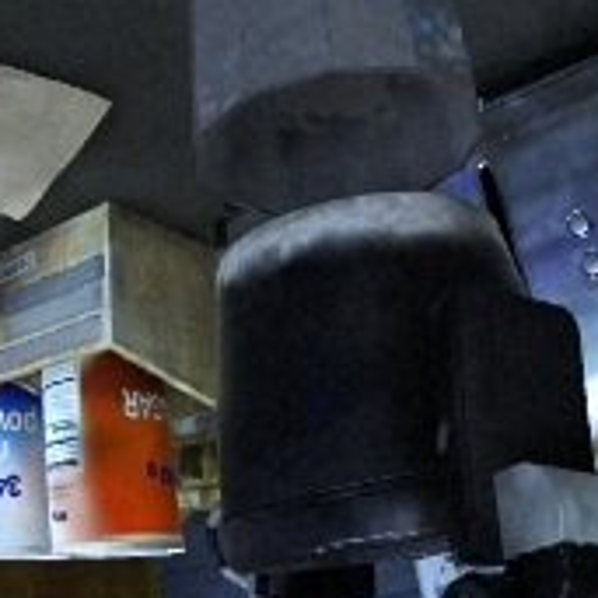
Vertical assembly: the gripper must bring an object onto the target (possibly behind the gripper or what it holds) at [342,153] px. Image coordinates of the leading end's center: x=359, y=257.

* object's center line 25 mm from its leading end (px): x=384, y=392
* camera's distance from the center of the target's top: 13.2 cm
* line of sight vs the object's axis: 68 degrees
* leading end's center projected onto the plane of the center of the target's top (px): x=349, y=197
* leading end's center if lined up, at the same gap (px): x=353, y=217
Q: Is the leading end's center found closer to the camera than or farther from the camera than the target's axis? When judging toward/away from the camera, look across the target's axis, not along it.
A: farther
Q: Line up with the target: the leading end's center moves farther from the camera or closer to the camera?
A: closer
